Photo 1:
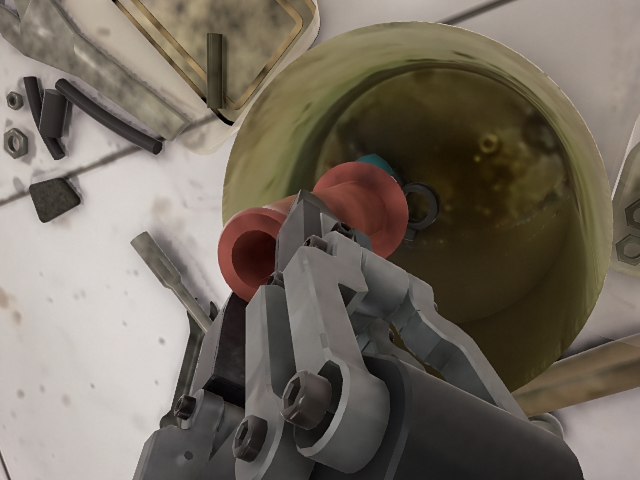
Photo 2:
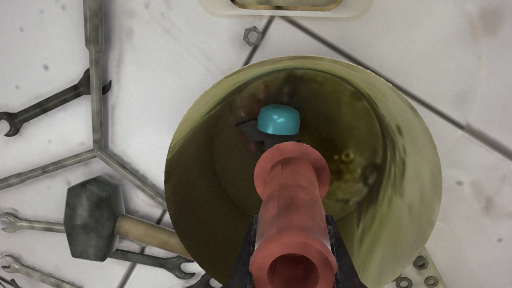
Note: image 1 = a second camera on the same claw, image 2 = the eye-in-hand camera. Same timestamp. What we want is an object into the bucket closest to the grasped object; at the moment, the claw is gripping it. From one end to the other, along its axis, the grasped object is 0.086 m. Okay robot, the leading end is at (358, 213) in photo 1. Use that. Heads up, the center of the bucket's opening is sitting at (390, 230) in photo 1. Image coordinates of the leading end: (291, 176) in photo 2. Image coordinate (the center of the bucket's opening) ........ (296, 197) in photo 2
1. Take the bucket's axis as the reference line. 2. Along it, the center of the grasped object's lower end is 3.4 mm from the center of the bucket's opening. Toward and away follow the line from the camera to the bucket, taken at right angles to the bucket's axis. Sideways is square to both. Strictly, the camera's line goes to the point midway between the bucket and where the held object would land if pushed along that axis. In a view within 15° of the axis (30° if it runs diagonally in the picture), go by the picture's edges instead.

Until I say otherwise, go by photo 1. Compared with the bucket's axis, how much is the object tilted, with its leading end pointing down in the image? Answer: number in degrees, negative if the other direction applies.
+1
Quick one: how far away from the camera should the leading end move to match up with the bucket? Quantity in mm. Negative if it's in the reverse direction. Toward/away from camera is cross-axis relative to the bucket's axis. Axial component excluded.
-6.8
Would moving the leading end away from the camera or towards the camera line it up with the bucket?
Towards
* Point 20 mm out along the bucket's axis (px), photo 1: (376, 240)
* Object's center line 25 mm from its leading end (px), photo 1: (337, 223)
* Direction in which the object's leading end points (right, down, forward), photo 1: [0.39, -0.19, 0.90]
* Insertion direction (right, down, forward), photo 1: [0.39, -0.21, 0.90]
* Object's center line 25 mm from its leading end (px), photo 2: (291, 195)
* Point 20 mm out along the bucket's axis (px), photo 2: (296, 213)
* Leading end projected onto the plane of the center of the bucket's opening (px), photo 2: (291, 174)
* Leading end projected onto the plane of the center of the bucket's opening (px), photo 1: (361, 211)
